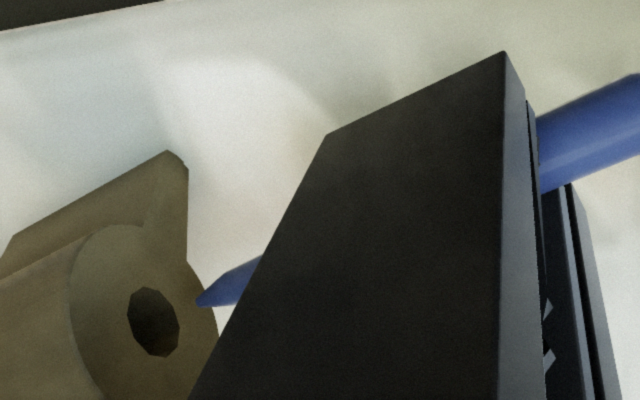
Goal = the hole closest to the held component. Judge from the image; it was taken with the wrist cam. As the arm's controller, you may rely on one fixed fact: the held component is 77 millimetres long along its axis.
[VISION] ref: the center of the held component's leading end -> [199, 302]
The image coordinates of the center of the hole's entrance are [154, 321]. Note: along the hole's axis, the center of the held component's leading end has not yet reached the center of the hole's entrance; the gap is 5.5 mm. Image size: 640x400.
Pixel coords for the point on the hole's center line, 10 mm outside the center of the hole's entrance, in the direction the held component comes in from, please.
[201, 301]

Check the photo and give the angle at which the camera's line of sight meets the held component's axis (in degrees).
52

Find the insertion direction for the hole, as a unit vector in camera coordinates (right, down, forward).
[-0.85, 0.40, 0.34]

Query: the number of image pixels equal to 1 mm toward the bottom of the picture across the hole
6.0

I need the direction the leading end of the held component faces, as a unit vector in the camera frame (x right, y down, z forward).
[-0.83, 0.39, 0.40]

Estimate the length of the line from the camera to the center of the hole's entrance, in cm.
10.8 cm

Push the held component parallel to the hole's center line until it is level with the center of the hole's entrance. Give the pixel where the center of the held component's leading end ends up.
[175, 313]

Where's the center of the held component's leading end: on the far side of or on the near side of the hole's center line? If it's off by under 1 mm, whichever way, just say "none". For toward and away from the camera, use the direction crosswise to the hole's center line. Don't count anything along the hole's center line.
Far side

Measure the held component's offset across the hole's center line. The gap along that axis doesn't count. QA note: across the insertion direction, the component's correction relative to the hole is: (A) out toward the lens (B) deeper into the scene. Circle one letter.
A

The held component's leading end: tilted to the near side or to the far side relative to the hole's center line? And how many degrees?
4° to the far side

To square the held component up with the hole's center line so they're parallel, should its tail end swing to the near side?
No
